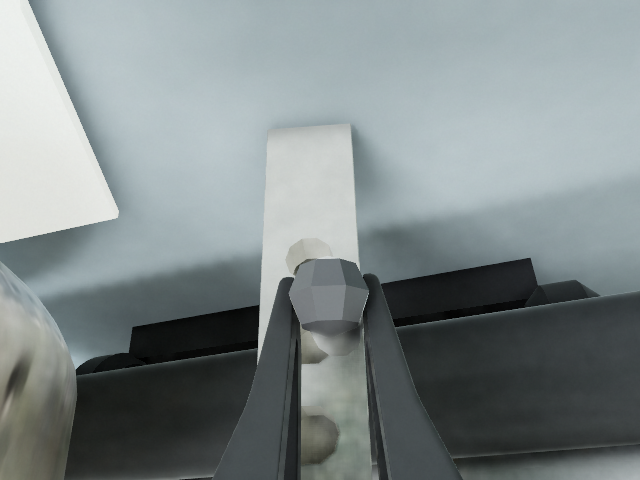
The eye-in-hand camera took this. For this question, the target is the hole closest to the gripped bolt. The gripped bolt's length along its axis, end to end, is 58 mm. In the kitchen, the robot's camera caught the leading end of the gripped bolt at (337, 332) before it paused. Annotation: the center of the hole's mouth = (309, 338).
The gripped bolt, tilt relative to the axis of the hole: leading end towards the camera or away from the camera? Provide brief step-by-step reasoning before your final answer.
If it were straight, the gripped bolt would be seen about 19° from end-on
It's seen about 10° from end-on
Its back end leans 19 - 10 = 9° towards the camera, so its leading end points away from the camera
Final answer: away
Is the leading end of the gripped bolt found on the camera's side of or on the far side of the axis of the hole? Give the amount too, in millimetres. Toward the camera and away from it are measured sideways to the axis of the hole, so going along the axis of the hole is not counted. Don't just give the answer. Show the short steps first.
Leading end at (337, 332), hole at (309, 338)
Gap along the axis ≈ 5.9 mm
Pushed straight in, it lands at (338, 338)
Its miss has a component of 6.7 px towards the camera
Scale that way ≈ 2.87 px/mm
Offset = 6.7 / 2.87 = 2.3 mm
Final answer: 2.3 mm to the camera's side
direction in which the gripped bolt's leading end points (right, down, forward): [0.07, 0.35, 0.94]
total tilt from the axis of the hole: 9°
